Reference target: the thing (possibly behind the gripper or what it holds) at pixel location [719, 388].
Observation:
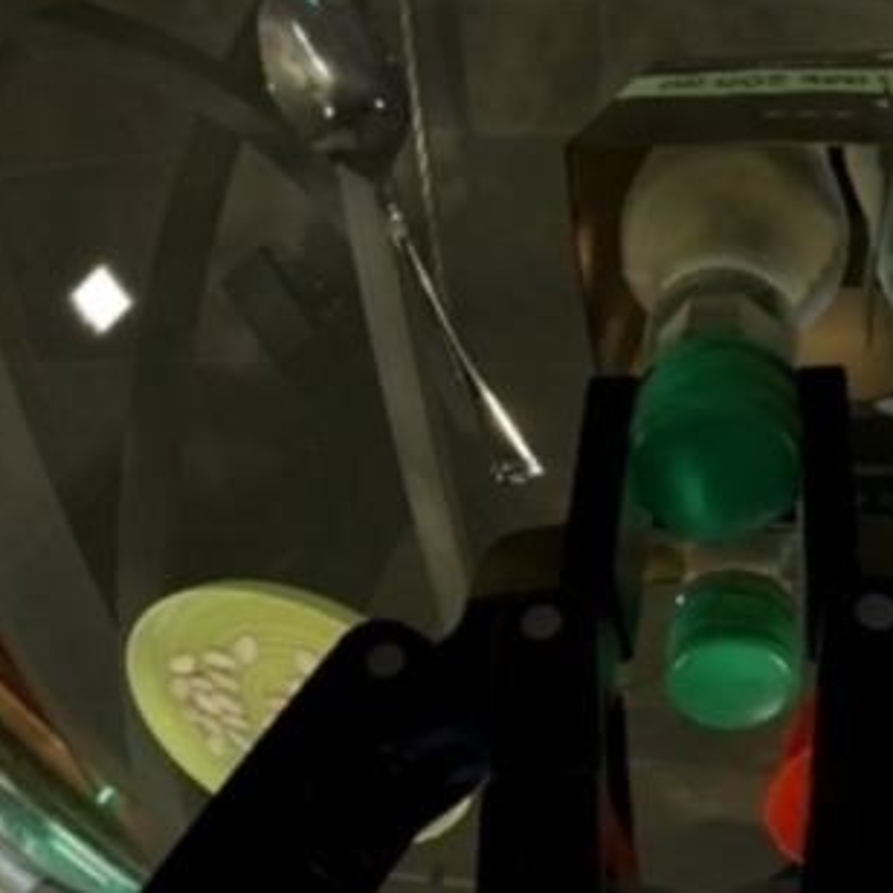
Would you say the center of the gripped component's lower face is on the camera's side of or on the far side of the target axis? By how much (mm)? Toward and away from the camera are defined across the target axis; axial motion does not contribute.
1.6 mm to the far side
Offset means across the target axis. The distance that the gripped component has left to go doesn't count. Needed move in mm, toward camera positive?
1.6 mm
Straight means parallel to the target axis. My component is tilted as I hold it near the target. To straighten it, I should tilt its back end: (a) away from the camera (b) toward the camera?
b
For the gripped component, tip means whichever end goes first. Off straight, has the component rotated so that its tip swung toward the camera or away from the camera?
Toward the camera
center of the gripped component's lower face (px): [721, 403]
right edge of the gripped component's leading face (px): [807, 410]
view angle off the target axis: 28°
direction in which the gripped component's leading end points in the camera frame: [0.07, -0.61, 0.79]
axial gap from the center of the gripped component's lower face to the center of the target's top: 1.7 mm
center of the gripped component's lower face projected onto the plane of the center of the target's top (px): [722, 398]
